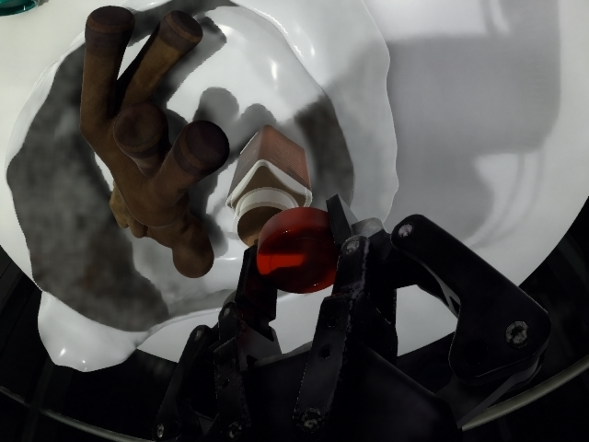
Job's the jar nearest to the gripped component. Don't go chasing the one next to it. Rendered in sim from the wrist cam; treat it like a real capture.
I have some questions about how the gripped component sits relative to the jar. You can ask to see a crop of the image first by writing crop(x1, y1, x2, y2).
crop(220, 120, 460, 360)
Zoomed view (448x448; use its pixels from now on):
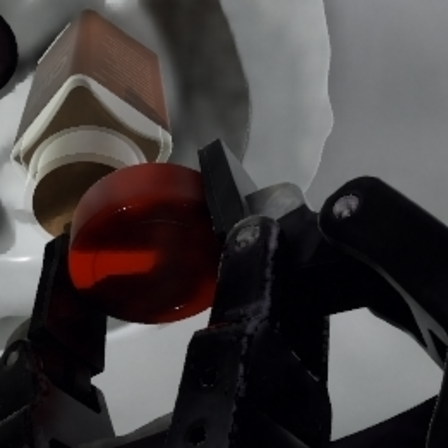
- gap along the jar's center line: 14 mm
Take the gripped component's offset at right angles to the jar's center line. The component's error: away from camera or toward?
Toward the camera.
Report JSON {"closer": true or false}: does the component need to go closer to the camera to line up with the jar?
{"closer": false}
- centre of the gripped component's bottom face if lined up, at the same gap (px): (84, 240)
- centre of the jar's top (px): (86, 207)
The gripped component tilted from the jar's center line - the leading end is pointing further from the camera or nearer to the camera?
further
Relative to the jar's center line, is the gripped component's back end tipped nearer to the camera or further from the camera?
nearer
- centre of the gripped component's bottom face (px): (153, 231)
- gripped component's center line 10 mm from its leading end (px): (154, 256)
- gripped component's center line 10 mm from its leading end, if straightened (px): (155, 257)
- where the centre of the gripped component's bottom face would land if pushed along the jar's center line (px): (150, 197)
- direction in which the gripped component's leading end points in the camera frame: [-0.02, -0.57, 0.82]
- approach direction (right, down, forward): [-0.03, -0.62, 0.79]
